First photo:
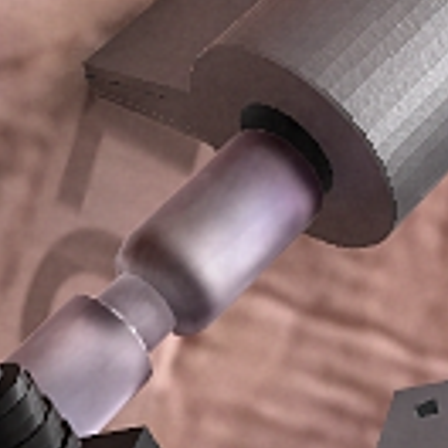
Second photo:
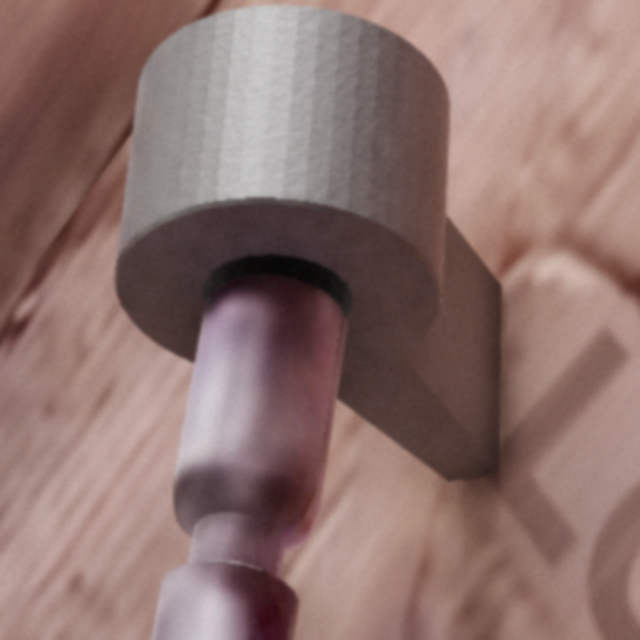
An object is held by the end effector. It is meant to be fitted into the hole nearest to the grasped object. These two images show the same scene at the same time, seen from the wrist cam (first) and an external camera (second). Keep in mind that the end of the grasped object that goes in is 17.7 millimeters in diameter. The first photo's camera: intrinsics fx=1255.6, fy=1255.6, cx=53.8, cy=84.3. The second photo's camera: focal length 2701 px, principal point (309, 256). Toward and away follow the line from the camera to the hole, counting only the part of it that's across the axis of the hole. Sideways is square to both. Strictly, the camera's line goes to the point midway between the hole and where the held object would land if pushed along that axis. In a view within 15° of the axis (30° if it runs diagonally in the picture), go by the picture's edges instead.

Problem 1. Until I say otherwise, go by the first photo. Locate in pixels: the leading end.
(280, 172)

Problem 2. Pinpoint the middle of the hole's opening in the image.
(285, 150)

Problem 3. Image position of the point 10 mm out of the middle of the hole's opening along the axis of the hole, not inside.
(244, 190)

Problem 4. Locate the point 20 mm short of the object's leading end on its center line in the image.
(198, 251)

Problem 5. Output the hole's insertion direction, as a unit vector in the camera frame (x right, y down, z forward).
[0.71, -0.60, 0.38]

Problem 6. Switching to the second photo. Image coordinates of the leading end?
(277, 312)

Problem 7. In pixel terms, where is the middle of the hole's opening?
(277, 297)

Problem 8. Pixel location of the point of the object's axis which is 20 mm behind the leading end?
(253, 450)

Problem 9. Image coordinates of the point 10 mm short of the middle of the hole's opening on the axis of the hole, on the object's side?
(271, 364)

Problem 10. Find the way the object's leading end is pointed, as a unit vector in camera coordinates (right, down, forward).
[0.13, -0.81, 0.57]

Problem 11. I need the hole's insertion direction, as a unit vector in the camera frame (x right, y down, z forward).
[0.07, -0.83, 0.56]

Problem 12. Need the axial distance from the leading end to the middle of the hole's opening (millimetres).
3.5

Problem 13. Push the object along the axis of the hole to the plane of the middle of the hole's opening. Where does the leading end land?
(279, 289)

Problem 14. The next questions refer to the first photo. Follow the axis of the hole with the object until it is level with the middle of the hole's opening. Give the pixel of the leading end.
(294, 158)

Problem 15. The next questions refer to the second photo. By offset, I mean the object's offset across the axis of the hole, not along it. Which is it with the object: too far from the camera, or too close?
Too close to the camera, 1.8 mm.

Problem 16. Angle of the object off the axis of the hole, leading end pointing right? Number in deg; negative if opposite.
4

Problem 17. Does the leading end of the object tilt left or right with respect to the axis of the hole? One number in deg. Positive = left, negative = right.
-4

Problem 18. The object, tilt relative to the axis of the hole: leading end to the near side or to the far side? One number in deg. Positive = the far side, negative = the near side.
0

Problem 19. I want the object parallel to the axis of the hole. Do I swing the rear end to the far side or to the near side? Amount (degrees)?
0 degrees

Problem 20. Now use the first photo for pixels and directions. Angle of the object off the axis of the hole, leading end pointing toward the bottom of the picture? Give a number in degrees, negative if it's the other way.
0
